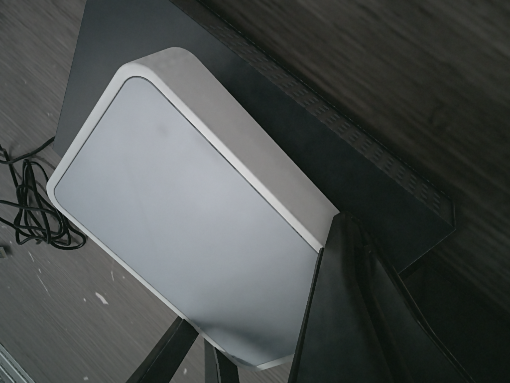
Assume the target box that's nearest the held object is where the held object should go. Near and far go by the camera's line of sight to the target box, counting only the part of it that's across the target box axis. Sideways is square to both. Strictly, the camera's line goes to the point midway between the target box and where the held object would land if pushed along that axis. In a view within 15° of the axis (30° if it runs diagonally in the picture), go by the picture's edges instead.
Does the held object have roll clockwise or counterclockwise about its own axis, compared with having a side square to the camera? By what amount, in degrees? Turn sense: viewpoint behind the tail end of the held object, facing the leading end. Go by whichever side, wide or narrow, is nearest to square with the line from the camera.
16 degrees clockwise
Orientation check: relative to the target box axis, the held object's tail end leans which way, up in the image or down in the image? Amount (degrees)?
13 degrees down
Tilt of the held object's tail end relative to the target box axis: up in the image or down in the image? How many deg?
13 degrees down
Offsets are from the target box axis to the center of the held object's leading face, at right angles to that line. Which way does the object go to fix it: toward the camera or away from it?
Away from the camera, 12.9 mm.
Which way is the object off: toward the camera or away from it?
Toward the camera, 12.9 mm.
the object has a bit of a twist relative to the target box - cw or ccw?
cw
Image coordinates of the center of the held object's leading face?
(229, 215)
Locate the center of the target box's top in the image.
(199, 178)
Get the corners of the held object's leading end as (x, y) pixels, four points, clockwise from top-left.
(177, 33), (399, 273), (262, 329), (84, 165)
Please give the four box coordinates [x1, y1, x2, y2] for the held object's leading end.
[84, 33, 399, 329]
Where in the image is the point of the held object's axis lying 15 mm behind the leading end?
(213, 241)
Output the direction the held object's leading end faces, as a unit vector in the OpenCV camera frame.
[0.31, -0.51, 0.80]
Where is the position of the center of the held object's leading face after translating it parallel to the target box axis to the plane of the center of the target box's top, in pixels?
(245, 203)
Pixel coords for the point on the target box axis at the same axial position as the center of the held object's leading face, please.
(181, 188)
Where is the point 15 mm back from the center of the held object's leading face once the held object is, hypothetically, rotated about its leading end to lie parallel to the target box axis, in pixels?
(206, 233)
